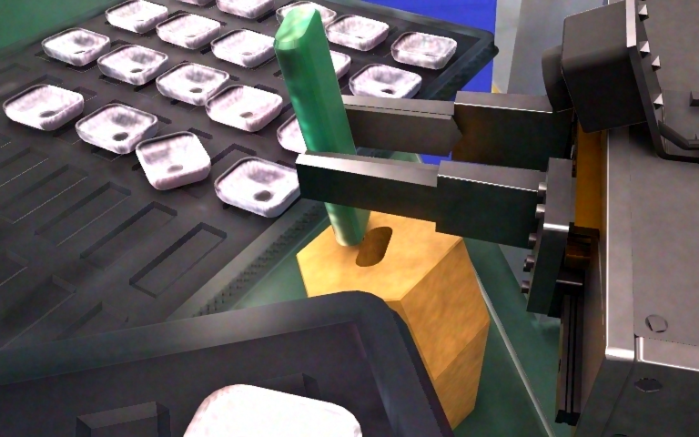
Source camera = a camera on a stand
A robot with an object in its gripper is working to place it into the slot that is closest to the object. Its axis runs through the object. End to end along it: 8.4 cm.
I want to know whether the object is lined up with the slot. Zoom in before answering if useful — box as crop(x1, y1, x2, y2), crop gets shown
crop(200, 30, 490, 320)
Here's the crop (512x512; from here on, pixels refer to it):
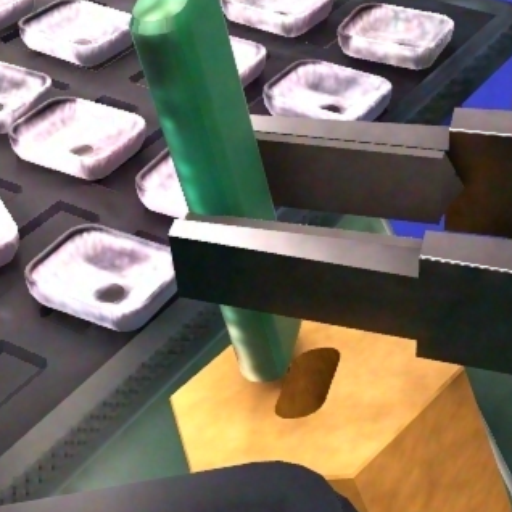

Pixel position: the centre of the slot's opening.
(308, 382)

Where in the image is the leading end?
(273, 348)

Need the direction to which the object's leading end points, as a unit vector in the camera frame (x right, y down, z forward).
[0.20, 0.68, 0.70]

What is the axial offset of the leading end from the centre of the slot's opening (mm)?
4

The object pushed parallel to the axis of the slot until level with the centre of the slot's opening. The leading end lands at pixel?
(280, 363)

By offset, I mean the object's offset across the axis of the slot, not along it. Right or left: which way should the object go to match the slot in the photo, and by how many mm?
Right, 4 mm

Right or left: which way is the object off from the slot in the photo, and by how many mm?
Left, 4 mm

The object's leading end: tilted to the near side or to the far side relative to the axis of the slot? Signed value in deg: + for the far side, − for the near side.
13

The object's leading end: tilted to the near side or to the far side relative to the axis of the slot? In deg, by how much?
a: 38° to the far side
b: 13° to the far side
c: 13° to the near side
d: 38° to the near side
b

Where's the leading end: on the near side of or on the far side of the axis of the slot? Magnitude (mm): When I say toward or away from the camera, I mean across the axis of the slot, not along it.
10 mm to the far side

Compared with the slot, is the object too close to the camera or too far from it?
Too far
